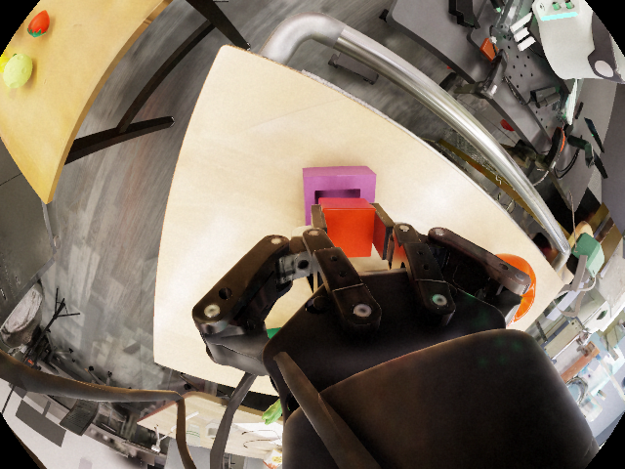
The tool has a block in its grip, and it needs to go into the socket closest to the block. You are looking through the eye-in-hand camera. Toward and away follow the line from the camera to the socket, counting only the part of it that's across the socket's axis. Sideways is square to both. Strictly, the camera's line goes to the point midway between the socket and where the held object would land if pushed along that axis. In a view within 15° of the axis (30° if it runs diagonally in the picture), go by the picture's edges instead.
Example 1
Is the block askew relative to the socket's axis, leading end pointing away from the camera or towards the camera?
Away

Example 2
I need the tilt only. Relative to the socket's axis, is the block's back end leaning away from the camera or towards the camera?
Towards

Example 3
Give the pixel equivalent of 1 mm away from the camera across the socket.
1.2

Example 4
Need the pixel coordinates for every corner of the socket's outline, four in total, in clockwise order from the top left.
(314, 190), (360, 188), (358, 229), (315, 232)

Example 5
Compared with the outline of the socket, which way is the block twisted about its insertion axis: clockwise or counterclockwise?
It's twisted clockwise.

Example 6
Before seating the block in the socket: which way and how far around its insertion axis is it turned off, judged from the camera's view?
clockwise 3°

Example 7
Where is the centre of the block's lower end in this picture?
(341, 220)

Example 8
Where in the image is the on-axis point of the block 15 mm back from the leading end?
(344, 227)

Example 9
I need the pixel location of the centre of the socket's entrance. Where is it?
(337, 210)

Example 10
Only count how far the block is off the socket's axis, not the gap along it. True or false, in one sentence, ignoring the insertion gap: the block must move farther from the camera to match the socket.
False, it must not move farther from the camera.

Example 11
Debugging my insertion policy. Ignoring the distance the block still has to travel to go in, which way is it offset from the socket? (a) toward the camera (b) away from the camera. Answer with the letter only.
b

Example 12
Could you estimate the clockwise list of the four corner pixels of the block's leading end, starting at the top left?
(318, 197), (365, 197), (361, 241), (317, 241)

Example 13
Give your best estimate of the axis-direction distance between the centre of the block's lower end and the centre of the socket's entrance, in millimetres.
11.0

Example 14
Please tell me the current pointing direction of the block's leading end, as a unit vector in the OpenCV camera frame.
[-0.07, -0.38, 0.92]

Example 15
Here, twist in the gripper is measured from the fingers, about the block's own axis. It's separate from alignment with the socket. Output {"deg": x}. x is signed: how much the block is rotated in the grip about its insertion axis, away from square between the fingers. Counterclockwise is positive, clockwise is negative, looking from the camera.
{"deg": -2}

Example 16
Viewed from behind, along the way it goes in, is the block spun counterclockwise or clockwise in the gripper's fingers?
clockwise

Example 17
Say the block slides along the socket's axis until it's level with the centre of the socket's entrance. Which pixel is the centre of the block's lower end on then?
(338, 213)
